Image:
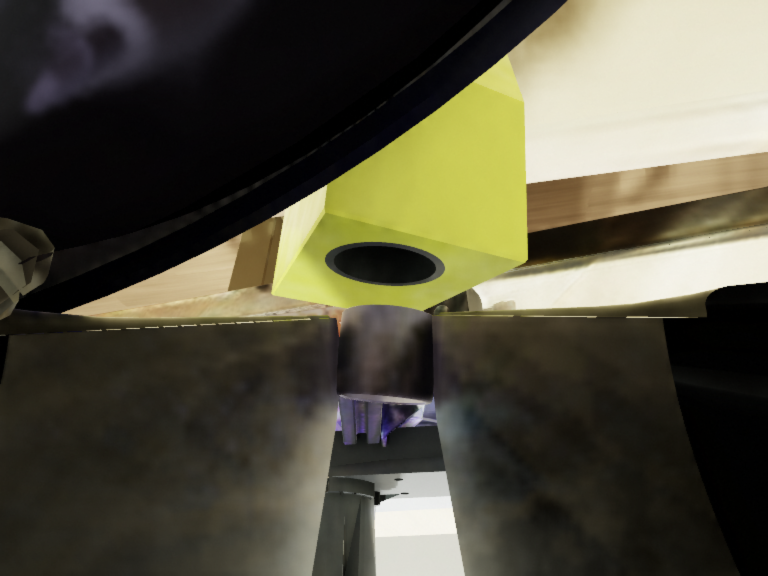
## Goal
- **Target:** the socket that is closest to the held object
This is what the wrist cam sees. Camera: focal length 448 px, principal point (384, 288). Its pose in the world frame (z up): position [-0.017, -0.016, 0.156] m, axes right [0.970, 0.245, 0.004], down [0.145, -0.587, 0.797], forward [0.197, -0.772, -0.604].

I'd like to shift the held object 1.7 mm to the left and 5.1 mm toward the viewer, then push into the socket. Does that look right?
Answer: Yes. It's already straight, so go ahead.
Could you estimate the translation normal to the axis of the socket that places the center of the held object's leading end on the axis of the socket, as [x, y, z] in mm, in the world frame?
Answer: [-2.8, 4.4, 1.6]
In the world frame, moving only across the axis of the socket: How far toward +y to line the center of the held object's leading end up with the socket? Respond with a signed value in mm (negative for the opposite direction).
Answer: 4.4
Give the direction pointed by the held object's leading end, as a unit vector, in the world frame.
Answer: [0.01, 0.33, -0.94]
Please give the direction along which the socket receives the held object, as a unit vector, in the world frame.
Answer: [0.00, 0.34, -0.94]
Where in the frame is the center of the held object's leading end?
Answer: (389, 318)
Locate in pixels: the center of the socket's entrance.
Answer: (384, 266)
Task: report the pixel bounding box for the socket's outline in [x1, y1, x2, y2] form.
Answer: [333, 245, 435, 283]
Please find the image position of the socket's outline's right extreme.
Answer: (435, 270)
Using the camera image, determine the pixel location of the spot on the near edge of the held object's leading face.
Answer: (391, 304)
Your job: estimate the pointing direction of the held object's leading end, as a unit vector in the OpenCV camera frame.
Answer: [0.09, -0.94, 0.32]
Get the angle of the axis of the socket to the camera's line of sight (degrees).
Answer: 69 deg
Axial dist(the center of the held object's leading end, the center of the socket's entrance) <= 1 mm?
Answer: No
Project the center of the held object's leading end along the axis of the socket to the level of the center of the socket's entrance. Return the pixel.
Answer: (392, 276)
